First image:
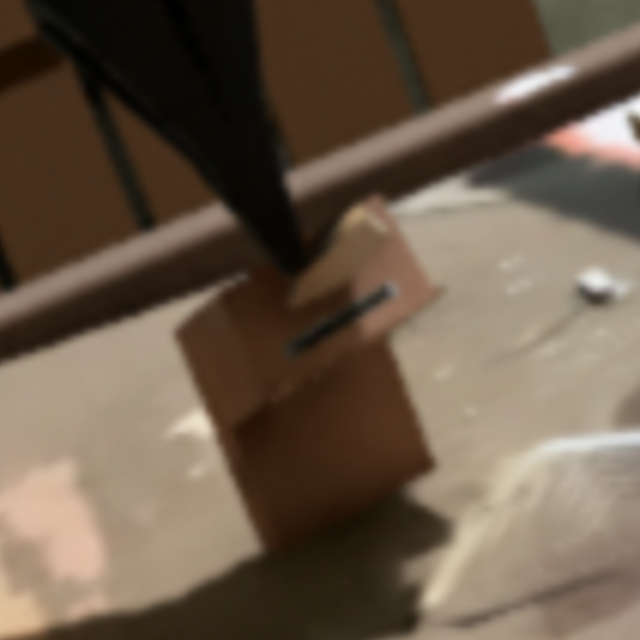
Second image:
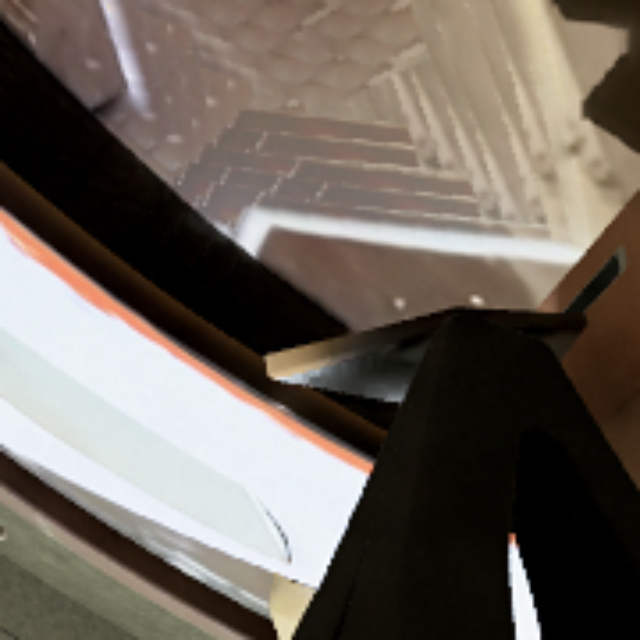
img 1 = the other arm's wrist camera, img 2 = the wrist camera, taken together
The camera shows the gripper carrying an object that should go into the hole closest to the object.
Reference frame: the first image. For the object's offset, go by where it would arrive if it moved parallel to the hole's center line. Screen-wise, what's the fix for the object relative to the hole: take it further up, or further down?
Take it further down on the screen.
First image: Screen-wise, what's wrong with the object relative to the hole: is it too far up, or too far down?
It's too far up on the screen.
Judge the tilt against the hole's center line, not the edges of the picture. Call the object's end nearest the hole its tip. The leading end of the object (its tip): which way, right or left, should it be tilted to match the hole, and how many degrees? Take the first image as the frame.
Left, 4°
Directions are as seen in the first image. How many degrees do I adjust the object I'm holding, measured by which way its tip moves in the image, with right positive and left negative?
-4°
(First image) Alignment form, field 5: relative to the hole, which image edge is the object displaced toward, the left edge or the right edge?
Left edge
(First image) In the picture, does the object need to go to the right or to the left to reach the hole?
It needs to go to the right.
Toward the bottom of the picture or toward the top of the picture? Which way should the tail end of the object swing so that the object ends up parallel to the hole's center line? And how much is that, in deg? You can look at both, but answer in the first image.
11 degrees down
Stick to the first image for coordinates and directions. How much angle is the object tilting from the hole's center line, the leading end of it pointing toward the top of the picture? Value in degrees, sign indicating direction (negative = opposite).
-11
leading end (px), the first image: [325, 289]
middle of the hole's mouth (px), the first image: [340, 319]
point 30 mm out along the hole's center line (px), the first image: [379, 291]
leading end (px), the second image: [566, 354]
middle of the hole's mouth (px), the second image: [570, 315]
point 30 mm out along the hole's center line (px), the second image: [366, 279]
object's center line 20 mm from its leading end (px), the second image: [432, 363]
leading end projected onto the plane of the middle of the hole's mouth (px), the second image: [580, 355]
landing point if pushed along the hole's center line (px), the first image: [323, 291]
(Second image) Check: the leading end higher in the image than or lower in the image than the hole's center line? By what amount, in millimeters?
5.4 mm lower
